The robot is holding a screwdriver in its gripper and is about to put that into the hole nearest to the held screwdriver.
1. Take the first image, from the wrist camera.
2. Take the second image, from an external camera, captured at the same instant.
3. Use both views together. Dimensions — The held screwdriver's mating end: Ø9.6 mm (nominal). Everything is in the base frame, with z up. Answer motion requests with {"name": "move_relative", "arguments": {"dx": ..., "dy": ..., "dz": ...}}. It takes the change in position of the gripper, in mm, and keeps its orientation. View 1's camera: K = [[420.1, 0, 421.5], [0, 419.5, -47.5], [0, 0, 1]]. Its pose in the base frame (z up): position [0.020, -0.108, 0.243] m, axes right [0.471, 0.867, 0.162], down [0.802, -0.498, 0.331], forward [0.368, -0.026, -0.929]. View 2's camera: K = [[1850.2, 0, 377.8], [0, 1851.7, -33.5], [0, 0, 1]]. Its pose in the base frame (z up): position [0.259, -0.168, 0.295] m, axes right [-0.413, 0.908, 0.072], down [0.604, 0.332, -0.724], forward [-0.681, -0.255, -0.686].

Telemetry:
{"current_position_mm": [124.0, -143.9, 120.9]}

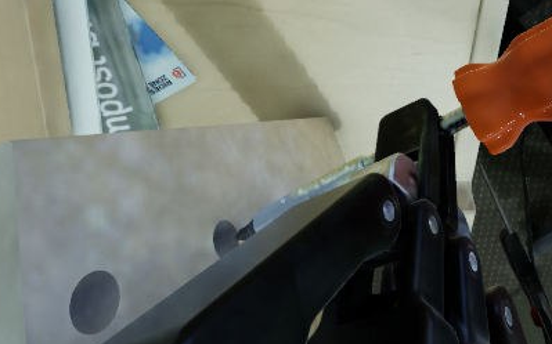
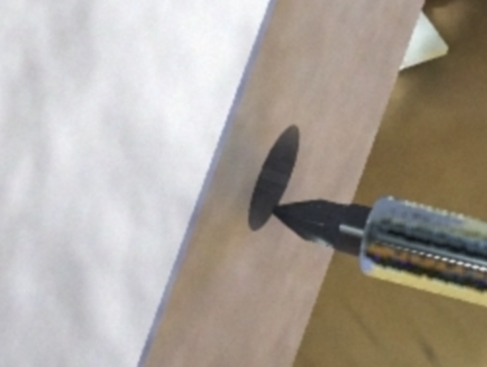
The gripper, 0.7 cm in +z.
{"name": "move_relative", "arguments": {"dx": 0.0, "dy": 0.0, "dz": 7.0}}
